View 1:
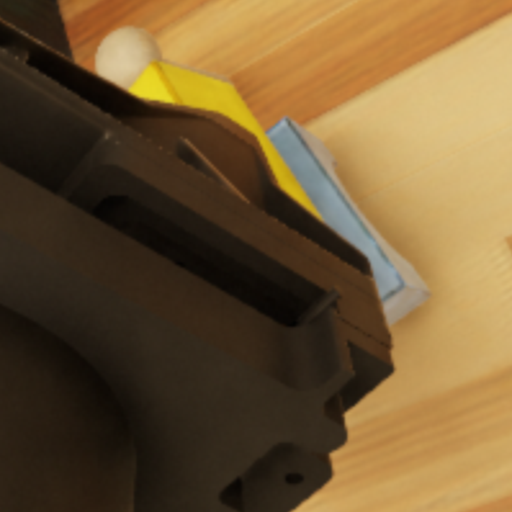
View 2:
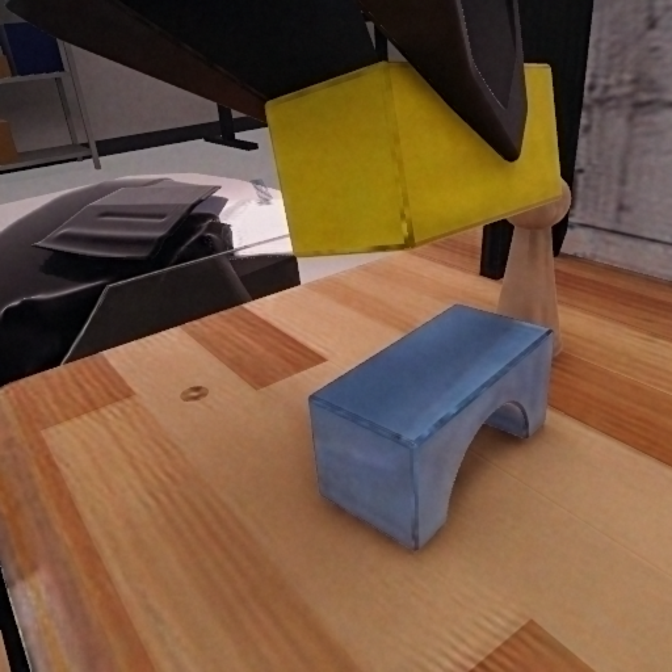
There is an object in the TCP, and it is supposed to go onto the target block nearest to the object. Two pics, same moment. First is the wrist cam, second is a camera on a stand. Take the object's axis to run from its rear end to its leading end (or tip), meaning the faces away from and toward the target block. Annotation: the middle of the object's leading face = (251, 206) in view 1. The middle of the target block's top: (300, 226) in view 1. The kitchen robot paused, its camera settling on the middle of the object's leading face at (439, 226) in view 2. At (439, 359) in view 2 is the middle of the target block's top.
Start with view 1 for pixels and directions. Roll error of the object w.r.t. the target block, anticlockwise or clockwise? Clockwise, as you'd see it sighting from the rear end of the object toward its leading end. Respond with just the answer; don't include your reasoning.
Anticlockwise
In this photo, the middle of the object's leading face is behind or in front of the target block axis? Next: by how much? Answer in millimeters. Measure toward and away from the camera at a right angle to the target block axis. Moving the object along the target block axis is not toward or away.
0 mm
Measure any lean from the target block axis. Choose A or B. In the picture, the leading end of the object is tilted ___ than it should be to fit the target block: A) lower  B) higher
B
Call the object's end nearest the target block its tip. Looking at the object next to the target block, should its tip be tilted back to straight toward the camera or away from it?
Its tip should be tilted back away from the camera.
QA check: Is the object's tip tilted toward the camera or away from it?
The tip is tilted 12° toward the camera.
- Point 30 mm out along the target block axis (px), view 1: (254, 207)
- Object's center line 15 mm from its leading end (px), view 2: (429, 154)
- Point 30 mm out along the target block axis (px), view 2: (439, 238)
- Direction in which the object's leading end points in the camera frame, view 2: [0.18, 0.95, 0.24]
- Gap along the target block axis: 33 mm
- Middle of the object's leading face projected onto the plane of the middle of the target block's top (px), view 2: (439, 360)
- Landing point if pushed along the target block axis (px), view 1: (301, 227)
